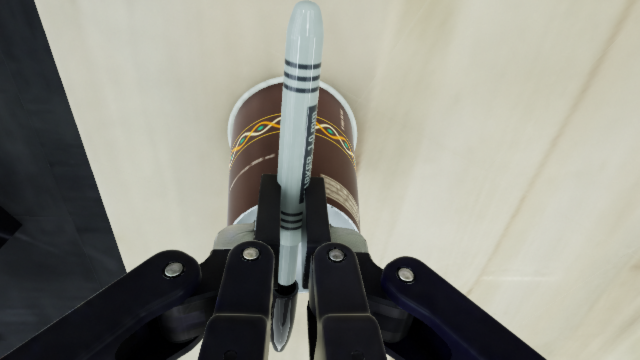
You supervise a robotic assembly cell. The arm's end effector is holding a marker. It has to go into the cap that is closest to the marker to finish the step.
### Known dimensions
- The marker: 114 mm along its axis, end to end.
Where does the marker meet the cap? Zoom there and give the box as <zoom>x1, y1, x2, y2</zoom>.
<zoom>240, 230, 340, 330</zoom>
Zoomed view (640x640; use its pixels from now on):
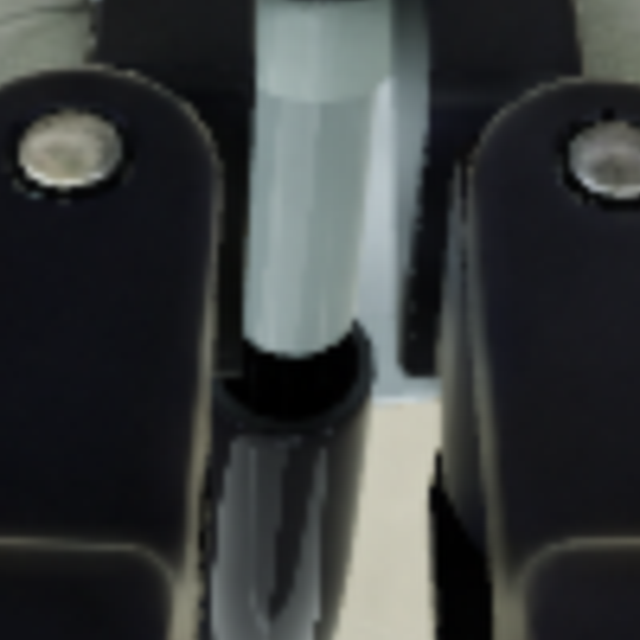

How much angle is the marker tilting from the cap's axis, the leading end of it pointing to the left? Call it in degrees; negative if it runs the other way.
-1

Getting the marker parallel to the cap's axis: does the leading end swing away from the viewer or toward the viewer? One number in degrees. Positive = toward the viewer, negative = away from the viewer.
0

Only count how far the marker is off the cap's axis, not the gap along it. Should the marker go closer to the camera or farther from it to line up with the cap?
Closer
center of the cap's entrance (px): (288, 360)
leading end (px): (294, 303)
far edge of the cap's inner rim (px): (294, 302)
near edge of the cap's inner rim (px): (282, 421)
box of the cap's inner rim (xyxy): [216, 303, 359, 420]
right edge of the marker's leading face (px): (357, 308)
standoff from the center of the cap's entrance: 3.8 mm
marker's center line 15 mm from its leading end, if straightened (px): (308, 157)
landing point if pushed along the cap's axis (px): (290, 338)
